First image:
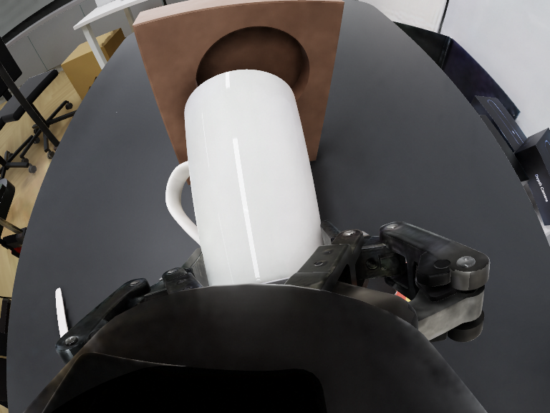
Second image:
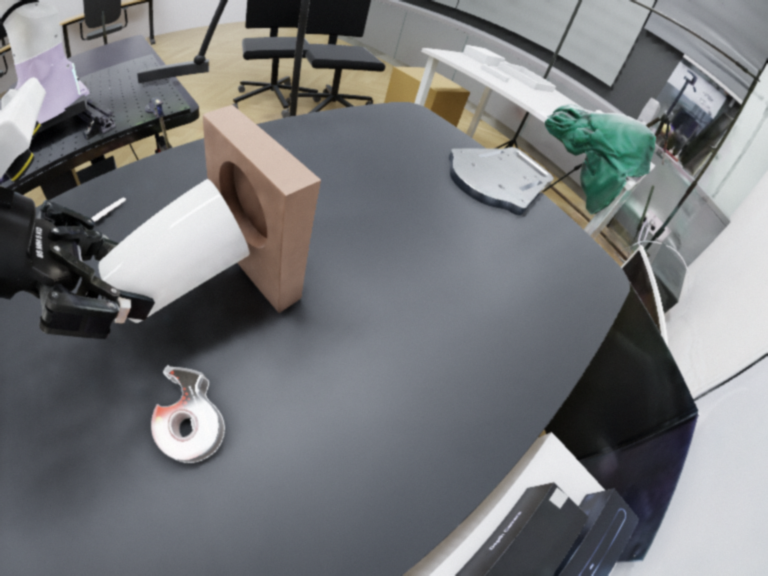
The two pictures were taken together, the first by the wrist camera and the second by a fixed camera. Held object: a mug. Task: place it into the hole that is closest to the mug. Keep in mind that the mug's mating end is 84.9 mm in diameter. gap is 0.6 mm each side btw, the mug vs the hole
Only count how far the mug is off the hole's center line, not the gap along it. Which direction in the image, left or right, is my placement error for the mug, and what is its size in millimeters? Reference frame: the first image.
Left, 17.3 mm
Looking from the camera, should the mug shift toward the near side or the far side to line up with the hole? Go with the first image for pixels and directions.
Near side
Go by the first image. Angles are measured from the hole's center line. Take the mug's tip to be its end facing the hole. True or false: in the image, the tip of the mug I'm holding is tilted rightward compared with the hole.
True
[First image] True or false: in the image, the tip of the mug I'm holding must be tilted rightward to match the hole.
False
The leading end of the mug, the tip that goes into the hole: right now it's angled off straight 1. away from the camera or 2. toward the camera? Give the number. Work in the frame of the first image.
2
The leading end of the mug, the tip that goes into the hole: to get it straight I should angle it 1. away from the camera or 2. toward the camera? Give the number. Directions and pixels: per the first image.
1
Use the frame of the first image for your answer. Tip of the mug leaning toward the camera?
Yes
